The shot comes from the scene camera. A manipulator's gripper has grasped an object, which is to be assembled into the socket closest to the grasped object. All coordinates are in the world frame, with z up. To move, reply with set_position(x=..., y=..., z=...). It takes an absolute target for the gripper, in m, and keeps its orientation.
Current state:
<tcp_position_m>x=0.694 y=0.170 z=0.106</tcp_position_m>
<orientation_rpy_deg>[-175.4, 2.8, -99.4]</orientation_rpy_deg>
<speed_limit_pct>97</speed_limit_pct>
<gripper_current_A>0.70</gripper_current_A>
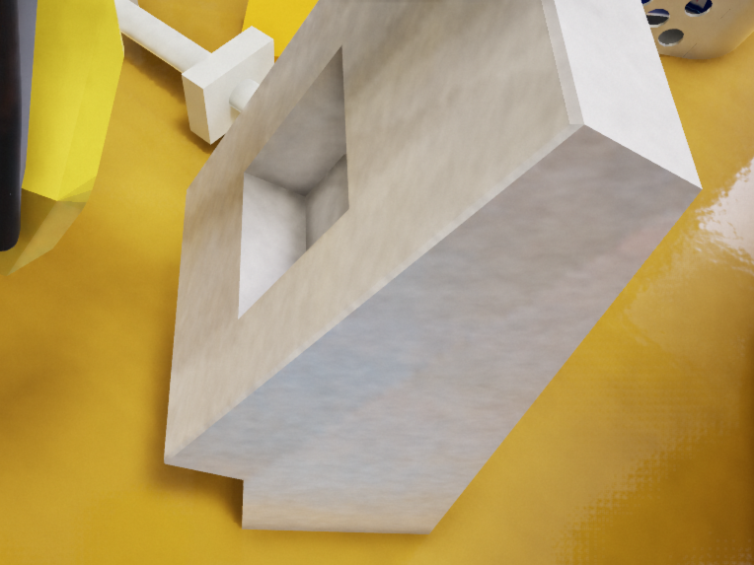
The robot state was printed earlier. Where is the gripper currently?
x=0.694 y=0.170 z=0.106
